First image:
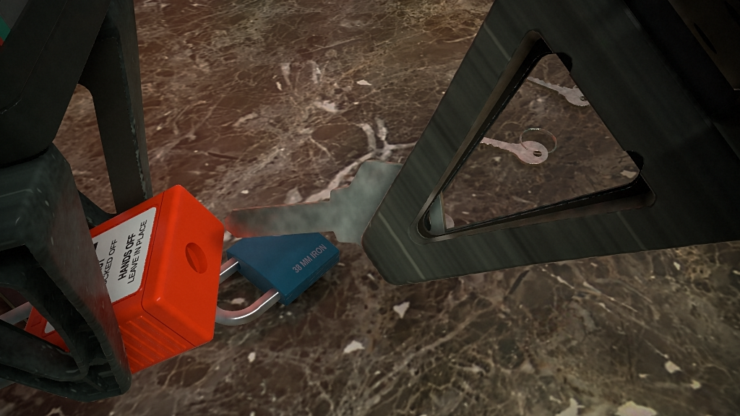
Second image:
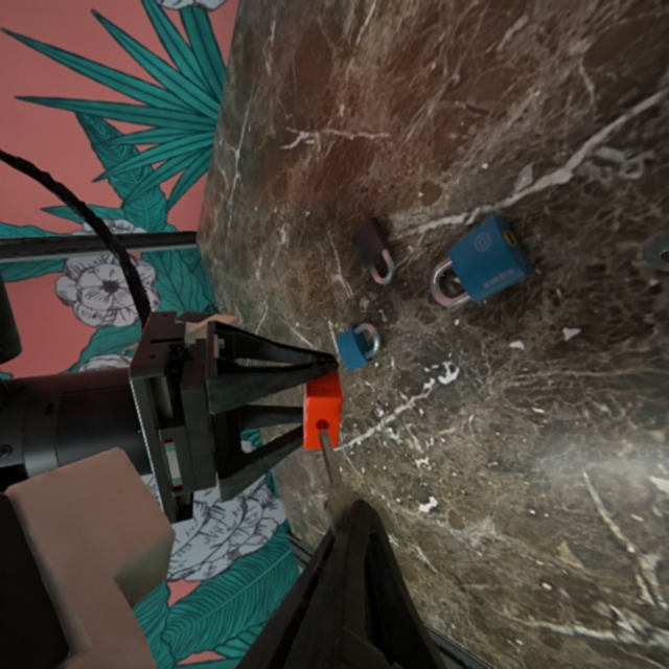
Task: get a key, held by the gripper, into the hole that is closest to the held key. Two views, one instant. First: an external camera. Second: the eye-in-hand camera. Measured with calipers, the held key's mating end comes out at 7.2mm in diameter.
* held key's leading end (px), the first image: [226, 224]
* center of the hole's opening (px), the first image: [196, 257]
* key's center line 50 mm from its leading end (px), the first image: [419, 207]
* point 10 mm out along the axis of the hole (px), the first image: [228, 242]
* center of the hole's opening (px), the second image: [322, 424]
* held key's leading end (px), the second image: [322, 429]
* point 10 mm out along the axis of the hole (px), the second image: [323, 438]
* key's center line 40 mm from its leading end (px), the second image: [344, 510]
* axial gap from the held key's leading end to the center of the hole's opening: 9.8 mm
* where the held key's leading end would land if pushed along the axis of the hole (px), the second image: [321, 417]
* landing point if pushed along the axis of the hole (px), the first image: [195, 239]
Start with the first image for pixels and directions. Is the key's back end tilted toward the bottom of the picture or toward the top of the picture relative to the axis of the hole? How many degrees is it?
down, 18°
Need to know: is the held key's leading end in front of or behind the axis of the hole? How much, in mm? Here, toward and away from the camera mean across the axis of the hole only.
behind, 3.6 mm
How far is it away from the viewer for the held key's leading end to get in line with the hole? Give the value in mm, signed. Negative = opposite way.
-3.6
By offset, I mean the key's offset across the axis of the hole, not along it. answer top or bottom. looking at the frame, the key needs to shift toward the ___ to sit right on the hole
bottom
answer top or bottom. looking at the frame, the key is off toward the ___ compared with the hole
top
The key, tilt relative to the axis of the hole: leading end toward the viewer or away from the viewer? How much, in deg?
away, 4°
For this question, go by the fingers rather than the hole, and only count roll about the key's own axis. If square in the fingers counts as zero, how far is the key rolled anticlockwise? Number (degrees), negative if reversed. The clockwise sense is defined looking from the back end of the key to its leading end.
1
